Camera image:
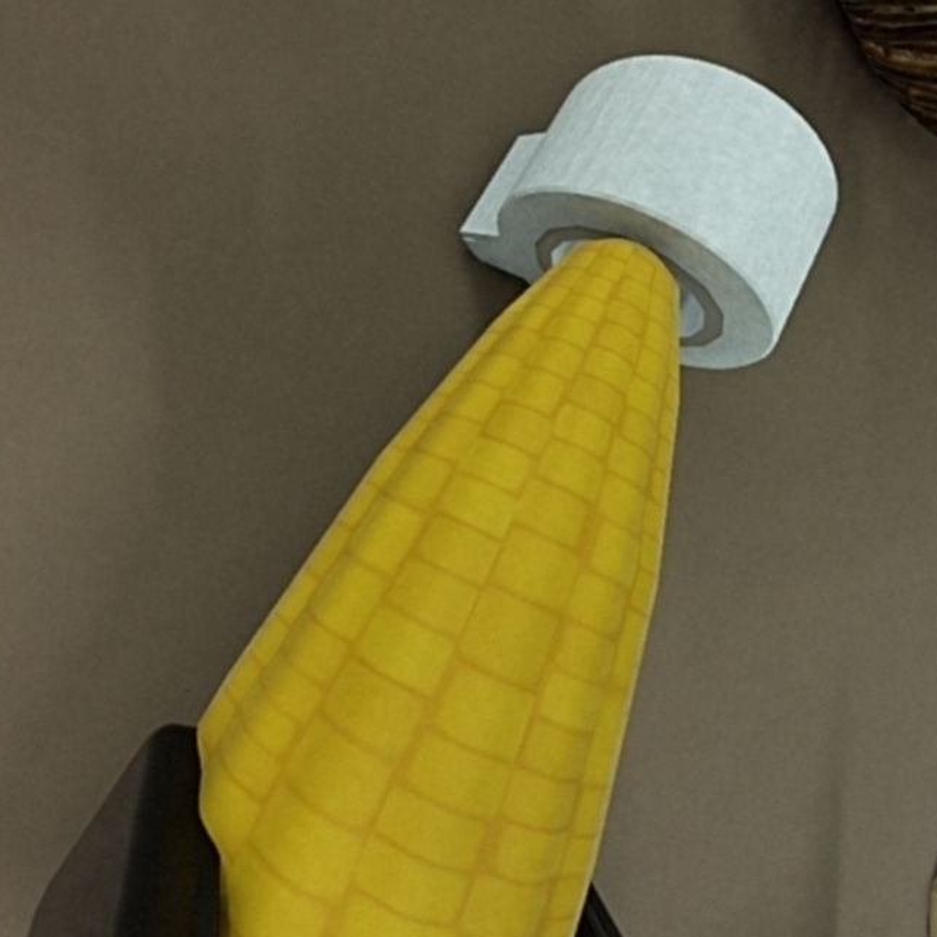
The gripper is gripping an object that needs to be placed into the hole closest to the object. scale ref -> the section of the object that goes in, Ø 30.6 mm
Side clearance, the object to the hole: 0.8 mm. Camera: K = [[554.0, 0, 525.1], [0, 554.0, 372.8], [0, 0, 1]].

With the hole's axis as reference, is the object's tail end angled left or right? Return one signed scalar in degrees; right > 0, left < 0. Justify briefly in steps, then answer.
Leading end at (629, 260)
50 mm back along its center line: (499, 556)
If it were straight, that would be at (477, 543)
The difference has a component of 25.3 px right
At about 7.24 px/mm, that's 25.3 / 7.24 = 3.5 mm
Its tail end leans asin(3.5 / 50) = 4° that way, so its leading end points left
=> 4
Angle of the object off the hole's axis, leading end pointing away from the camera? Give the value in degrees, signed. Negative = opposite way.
6
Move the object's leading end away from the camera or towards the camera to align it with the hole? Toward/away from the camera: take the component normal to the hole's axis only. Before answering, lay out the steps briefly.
Leading end at (629, 260), hole at (624, 292)
Gap along the axis ≈ 2.6 mm
Pushed straight in, it lands at (636, 247)
Its miss has a component of 45.3 px towards the camera
Scale that way ≈ 2.54 px/mm
Offset = 45.3 / 2.54 = 17.8 mm
=> away
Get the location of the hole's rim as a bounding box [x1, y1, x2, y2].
[552, 240, 703, 337]
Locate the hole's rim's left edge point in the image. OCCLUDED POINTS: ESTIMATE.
(551, 255)
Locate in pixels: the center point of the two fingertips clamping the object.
(337, 812)
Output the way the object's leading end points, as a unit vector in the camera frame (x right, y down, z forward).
[0.41, -0.86, 0.31]
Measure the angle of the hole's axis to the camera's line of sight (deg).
66°
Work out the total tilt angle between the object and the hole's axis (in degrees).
7°
